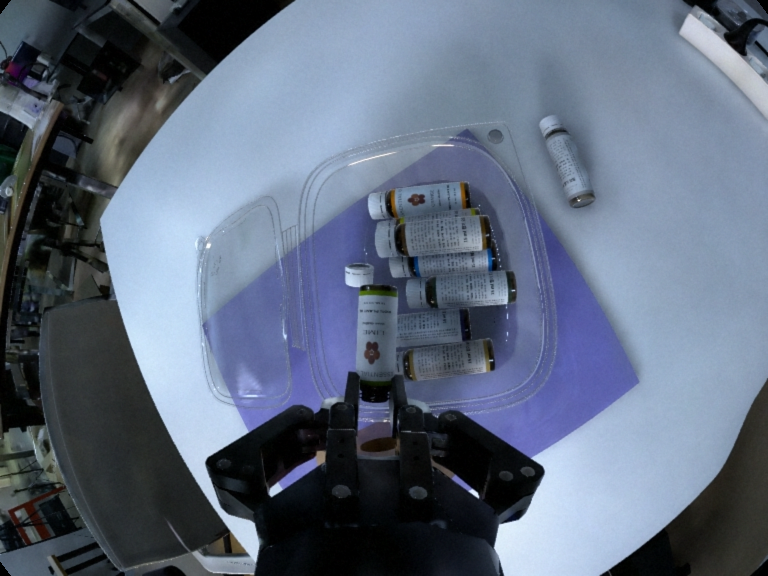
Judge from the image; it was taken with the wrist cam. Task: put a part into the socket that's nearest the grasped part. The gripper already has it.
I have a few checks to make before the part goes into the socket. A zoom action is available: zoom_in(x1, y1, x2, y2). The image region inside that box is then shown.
zoom_in(230, 220, 490, 480)
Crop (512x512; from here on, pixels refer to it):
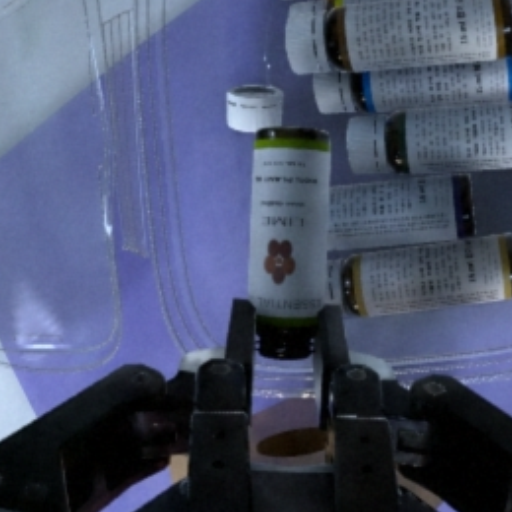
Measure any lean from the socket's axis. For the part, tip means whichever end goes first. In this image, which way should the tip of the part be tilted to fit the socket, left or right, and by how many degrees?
Right, 11 degrees
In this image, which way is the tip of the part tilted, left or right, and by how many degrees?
Left, 11 degrees
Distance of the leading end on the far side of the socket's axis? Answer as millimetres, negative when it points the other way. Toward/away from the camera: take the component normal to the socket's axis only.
4.1
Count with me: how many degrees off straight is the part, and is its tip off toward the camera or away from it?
3 degrees, away from the camera.
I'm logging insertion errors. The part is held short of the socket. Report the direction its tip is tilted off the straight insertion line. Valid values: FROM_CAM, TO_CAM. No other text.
FROM_CAM
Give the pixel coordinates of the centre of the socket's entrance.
(299, 441)
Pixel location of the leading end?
(284, 354)
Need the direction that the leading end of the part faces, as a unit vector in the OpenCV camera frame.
[-0.04, 0.99, -0.12]
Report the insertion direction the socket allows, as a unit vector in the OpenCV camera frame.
[0.16, 0.98, -0.15]
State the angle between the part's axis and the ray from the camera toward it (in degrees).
77
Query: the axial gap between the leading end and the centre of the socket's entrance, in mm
27.8
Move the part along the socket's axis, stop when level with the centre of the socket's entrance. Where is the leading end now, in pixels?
(298, 437)
